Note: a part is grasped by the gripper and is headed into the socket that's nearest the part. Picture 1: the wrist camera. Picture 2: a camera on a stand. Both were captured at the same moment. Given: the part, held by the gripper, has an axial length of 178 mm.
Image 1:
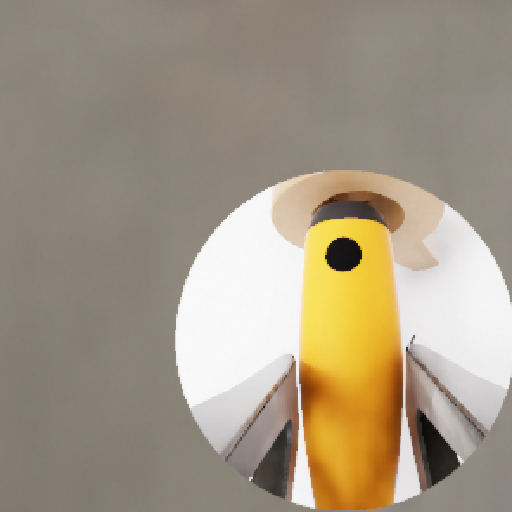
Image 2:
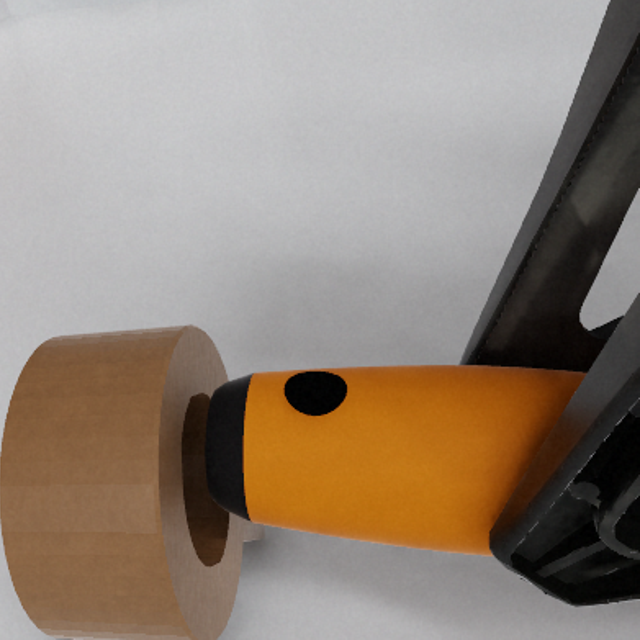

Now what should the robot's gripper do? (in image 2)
Swing the part's tail end 5 degrees toward the top of the picture and 4 degrees to the near side, pivoting on its leading end. Shift the part 5.2 mm toward the bottom of the picture and 9.0 mm to the far side. Then push it straight in.
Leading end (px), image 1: (347, 214)
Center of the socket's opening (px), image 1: (357, 220)
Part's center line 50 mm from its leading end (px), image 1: (351, 402)
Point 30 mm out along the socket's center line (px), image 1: (361, 317)
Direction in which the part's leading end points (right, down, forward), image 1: [-0.02, -0.97, 0.23]
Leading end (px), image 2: (214, 444)
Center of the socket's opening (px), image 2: (207, 477)
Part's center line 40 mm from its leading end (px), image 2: (495, 459)
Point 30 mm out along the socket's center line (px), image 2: (397, 474)
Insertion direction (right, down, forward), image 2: [-0.93, 0.11, 0.36]
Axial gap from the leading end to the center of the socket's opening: 4.0 mm
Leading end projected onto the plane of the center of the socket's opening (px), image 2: (190, 444)
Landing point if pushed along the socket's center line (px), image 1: (346, 201)
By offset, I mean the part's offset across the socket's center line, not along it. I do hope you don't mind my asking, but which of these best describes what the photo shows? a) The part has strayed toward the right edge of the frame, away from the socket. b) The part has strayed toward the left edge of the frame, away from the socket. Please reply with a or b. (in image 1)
b
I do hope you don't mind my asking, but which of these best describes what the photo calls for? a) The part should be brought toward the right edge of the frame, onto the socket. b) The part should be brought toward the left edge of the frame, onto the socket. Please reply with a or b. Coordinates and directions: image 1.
a
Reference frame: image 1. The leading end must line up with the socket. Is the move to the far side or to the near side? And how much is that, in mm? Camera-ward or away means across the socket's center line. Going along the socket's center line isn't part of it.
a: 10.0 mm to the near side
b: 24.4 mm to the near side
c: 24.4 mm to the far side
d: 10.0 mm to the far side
d
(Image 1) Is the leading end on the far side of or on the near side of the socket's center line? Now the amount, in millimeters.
Near side, 10.0 mm
